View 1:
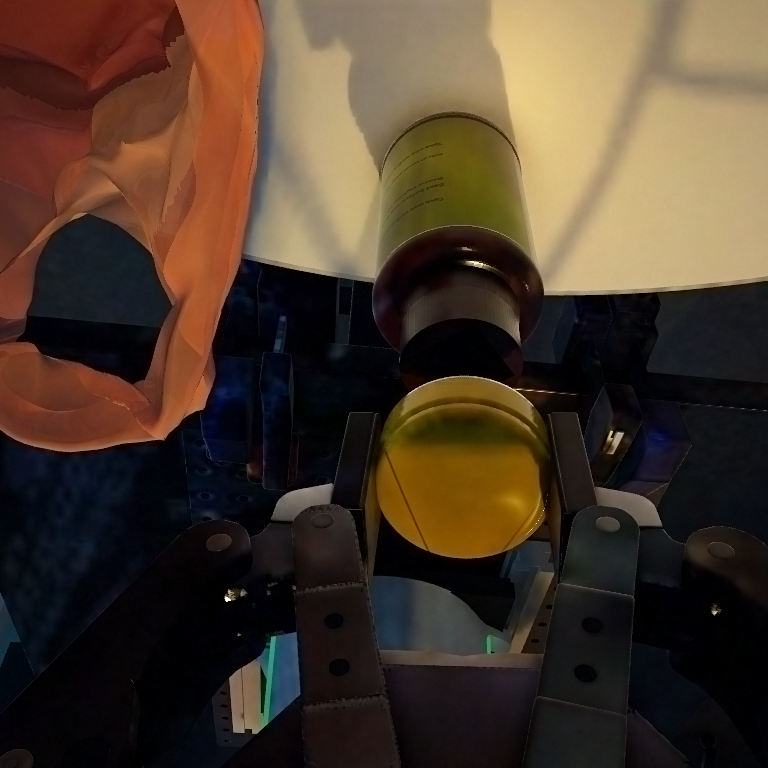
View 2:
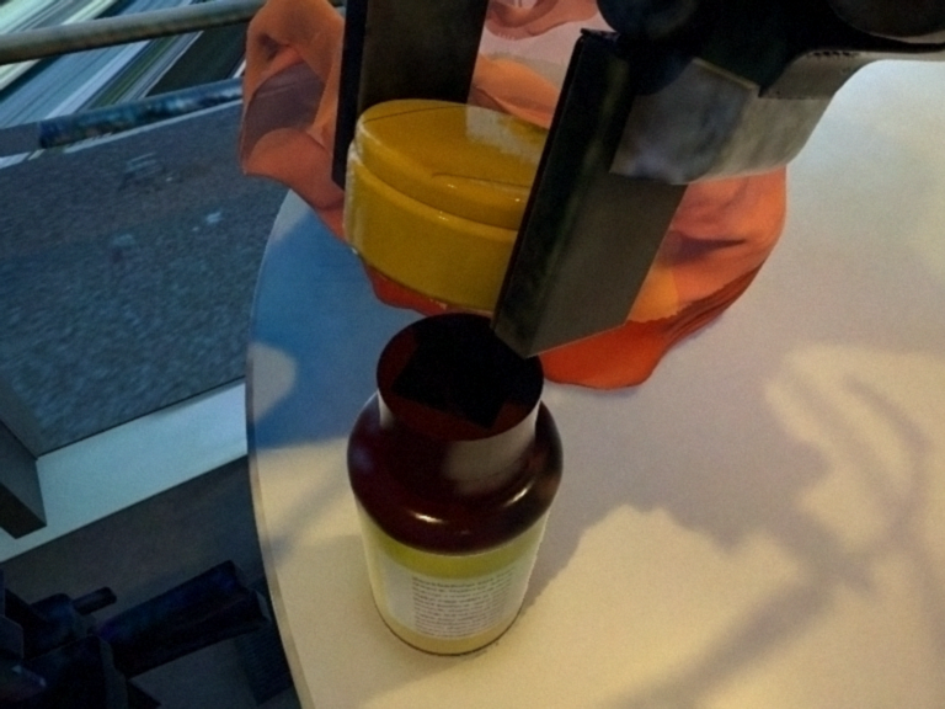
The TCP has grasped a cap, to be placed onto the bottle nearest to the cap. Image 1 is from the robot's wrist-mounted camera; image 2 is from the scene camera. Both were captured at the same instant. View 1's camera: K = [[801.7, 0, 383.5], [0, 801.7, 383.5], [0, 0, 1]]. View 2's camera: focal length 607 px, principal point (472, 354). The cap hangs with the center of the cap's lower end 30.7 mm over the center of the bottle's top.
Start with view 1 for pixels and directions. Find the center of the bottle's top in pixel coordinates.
(460, 366)
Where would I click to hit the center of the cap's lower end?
(464, 451)
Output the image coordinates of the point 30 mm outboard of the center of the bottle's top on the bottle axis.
(465, 450)
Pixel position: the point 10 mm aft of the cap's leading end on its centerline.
(463, 474)
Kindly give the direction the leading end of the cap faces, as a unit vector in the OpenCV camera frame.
[0.10, -0.46, 0.88]
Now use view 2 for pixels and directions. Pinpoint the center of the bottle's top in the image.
(461, 370)
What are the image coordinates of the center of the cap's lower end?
(469, 243)
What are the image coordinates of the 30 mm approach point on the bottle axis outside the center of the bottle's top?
(467, 249)
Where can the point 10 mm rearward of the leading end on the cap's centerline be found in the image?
(485, 184)
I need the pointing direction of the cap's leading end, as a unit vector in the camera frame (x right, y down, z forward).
[-0.24, 0.79, 0.57]
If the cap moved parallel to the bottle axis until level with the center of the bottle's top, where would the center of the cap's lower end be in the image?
(462, 368)
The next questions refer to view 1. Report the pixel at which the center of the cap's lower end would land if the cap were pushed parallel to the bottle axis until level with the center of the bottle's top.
(459, 364)
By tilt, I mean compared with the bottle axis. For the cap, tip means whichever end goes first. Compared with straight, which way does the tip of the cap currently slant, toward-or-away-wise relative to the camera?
Away from the camera
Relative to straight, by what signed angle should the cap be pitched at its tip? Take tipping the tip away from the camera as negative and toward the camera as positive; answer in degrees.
+16°
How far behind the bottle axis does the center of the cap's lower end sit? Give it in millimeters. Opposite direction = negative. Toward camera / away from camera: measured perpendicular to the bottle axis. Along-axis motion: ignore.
-0.6
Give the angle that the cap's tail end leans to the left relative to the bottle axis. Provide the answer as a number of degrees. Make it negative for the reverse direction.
2
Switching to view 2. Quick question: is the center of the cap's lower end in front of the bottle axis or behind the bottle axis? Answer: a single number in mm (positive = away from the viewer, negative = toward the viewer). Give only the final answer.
0.6
